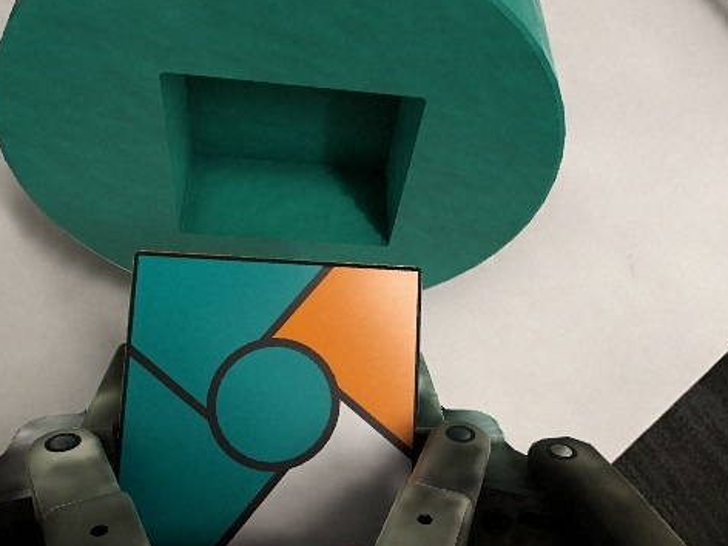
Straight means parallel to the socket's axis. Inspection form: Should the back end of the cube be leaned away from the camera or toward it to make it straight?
The back end should be leaned 26° toward the camera.
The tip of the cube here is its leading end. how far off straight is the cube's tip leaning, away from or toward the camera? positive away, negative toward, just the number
-26°
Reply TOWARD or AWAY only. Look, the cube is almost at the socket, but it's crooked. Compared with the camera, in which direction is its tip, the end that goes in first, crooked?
TOWARD
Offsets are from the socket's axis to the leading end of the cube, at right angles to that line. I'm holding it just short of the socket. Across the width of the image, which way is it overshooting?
To the left.
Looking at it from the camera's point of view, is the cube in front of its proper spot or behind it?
front
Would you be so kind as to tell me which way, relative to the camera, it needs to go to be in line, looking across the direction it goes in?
Away from the camera
